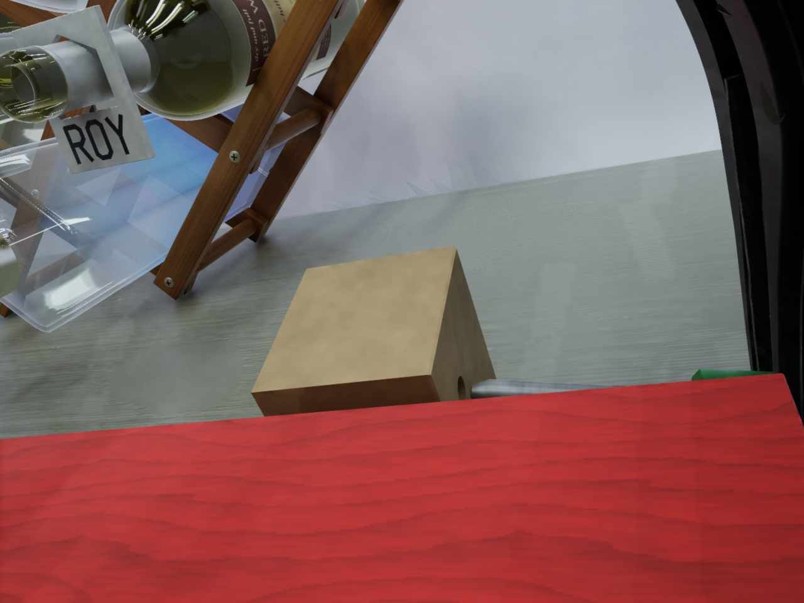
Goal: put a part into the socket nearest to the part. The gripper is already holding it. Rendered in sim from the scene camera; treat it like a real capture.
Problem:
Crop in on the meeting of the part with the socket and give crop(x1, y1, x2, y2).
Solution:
crop(420, 350, 520, 450)
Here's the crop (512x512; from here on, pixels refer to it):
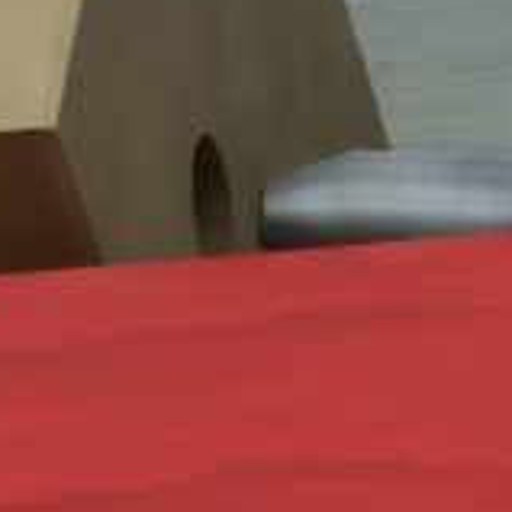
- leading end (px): (257, 215)
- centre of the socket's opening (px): (212, 210)
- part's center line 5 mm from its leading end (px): (374, 222)
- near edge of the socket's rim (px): (193, 212)
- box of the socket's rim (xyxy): [192, 133, 233, 287]
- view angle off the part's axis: 89°
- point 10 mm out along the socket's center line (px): (438, 189)
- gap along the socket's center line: 2.4 mm
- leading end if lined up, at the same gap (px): (267, 205)
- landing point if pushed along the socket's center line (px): (202, 220)
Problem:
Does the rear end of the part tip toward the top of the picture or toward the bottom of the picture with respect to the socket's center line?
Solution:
down
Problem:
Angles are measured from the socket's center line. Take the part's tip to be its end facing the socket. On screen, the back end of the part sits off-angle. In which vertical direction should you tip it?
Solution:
Up
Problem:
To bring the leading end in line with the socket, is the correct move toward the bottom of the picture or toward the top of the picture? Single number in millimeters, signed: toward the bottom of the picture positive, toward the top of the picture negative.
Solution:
-0.4
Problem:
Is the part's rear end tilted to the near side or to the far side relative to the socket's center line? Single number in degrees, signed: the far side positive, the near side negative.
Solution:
13
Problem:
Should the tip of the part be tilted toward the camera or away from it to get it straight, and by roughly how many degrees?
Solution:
Away from the camera, 13°
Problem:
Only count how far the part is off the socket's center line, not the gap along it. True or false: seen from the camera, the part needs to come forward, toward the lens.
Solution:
False
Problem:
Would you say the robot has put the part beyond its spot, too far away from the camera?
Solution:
No
